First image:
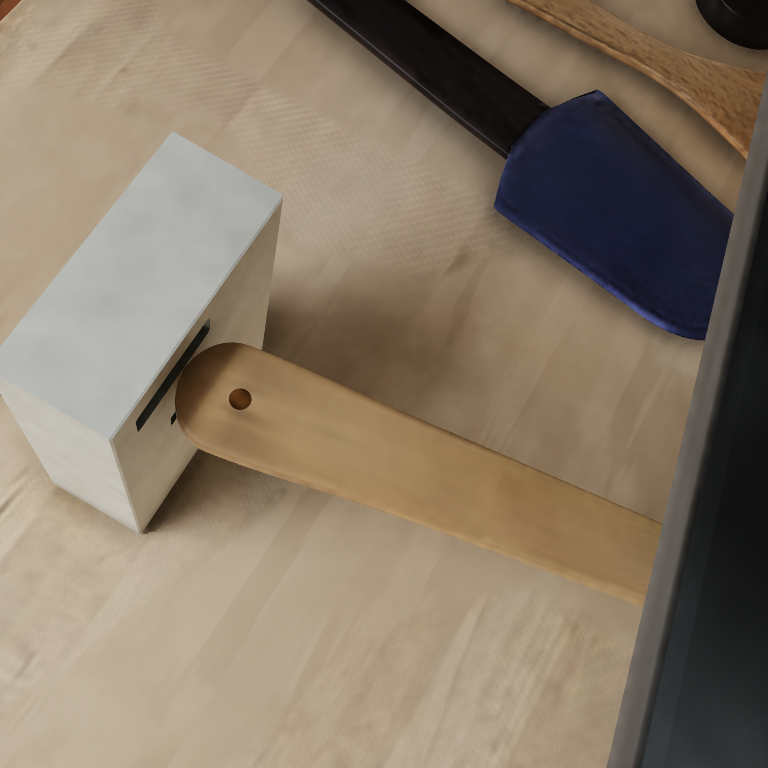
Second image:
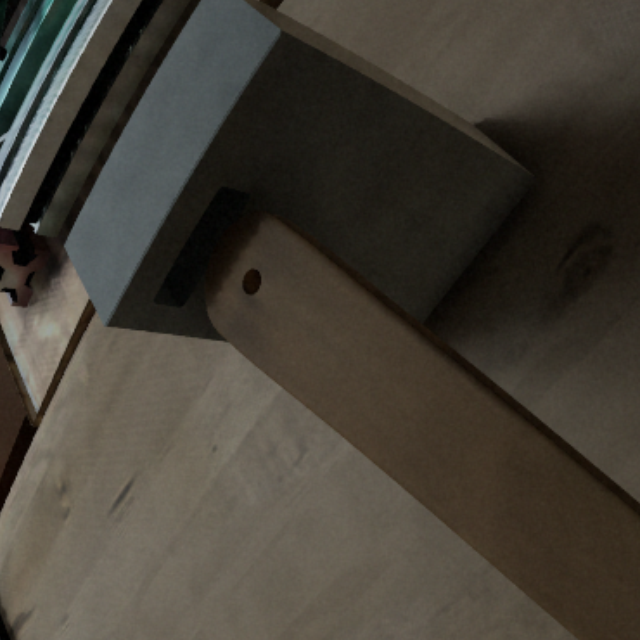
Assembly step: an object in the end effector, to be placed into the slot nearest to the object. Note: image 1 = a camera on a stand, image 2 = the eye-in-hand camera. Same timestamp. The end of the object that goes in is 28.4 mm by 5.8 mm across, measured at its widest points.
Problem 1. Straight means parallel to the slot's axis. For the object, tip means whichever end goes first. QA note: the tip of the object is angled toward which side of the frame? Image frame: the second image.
Left

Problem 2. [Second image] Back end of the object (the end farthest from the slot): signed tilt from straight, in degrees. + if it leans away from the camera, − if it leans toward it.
-3°

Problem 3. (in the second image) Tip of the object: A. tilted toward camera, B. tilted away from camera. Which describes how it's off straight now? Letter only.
B

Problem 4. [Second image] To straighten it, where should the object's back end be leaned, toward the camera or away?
It should be leaned away from the camera.

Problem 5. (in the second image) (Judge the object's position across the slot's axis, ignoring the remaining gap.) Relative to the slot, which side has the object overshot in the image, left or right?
Right

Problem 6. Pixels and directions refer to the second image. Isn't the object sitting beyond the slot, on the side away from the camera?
Yes
